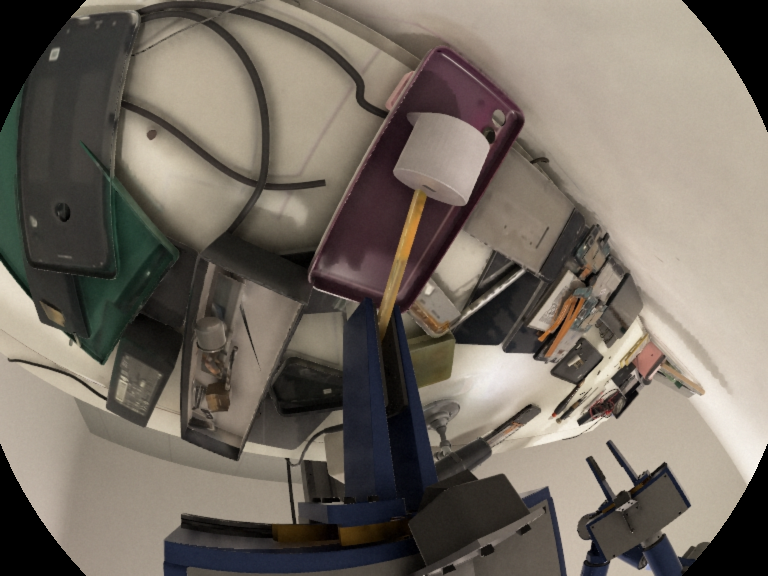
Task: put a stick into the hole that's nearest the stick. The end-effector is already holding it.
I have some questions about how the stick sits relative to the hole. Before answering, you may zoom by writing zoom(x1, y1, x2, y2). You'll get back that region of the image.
zoom(360, 170, 460, 270)
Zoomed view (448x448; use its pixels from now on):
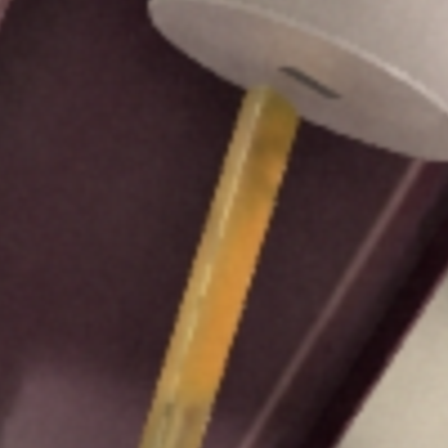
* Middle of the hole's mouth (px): (310, 83)
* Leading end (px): (275, 94)
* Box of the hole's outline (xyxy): [275, 66, 346, 99]
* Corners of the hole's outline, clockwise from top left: (275, 66), (293, 66), (346, 99), (327, 98)
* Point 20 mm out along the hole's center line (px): (233, 254)
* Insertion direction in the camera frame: [0.41, -0.90, -0.15]
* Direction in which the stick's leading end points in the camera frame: [0.30, -0.95, -0.03]
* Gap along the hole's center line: 2 mm
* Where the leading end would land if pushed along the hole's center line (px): (281, 82)
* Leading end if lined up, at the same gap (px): (305, 95)
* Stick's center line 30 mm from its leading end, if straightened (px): (163, 344)
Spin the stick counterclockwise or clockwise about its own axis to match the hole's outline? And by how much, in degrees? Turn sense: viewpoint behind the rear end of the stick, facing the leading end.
Hard to tell from this view: probably between 12° clockwise and 23° counterclockwise. A closer look or another angle would help.
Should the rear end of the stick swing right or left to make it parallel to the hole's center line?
Left
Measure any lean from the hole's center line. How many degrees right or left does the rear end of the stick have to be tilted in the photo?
7° left.
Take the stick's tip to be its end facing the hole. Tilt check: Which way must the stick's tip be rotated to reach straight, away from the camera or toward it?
The tip must be rotated 7° toward the camera.
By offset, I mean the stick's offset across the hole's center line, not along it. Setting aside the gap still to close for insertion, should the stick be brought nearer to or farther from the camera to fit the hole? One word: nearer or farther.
nearer
